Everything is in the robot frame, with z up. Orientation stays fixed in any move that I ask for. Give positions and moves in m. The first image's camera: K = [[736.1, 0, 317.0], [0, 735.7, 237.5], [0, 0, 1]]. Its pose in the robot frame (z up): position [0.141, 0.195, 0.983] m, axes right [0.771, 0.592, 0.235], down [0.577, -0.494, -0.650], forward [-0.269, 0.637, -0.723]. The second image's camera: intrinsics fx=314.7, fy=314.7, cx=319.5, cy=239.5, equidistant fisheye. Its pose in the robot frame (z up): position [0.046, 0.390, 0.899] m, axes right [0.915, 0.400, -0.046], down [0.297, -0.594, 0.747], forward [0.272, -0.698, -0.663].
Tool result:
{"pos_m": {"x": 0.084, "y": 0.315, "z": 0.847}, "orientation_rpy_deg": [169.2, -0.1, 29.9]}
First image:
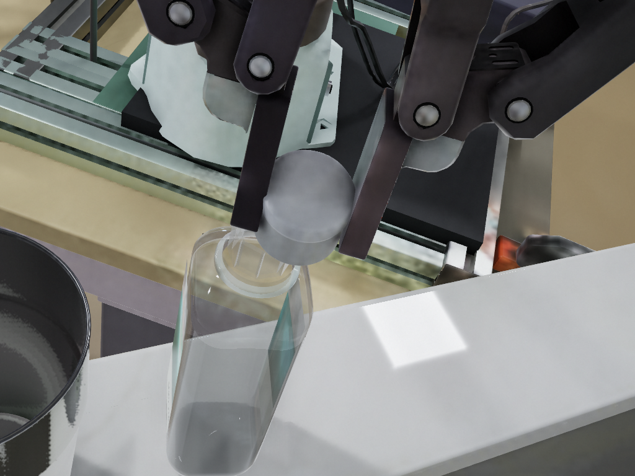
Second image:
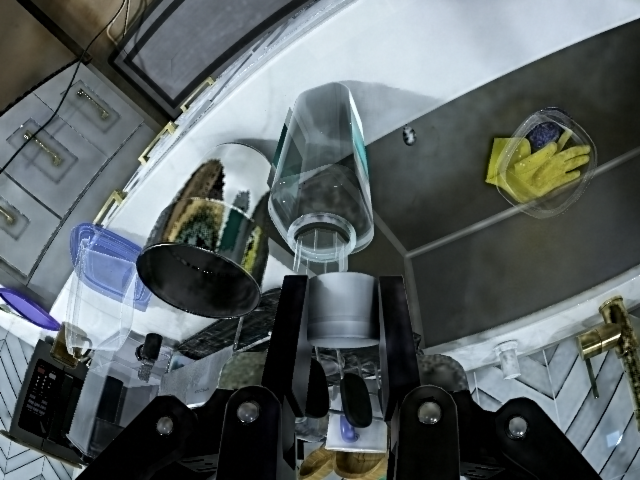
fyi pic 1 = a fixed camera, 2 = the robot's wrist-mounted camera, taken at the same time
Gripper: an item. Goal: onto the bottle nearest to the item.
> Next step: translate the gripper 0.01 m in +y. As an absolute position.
{"x": 0.084, "y": 0.325, "z": 0.847}

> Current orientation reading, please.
[169.2, -0.1, 29.9]
